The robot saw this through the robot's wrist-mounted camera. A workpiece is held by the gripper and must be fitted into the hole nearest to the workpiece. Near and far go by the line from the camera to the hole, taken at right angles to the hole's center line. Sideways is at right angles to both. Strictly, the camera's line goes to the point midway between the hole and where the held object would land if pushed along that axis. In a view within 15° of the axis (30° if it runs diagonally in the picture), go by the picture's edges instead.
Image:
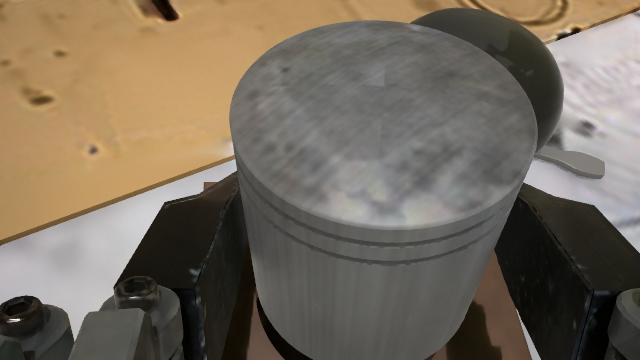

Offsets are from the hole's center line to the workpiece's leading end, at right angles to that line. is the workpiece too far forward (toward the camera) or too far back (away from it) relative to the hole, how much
too far forward, 2.9 mm
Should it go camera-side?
No.
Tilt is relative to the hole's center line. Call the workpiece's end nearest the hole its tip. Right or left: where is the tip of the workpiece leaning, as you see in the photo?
right
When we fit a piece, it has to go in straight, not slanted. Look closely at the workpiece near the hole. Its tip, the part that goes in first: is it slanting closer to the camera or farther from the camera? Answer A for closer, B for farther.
A
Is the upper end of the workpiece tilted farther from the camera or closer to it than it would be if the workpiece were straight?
farther
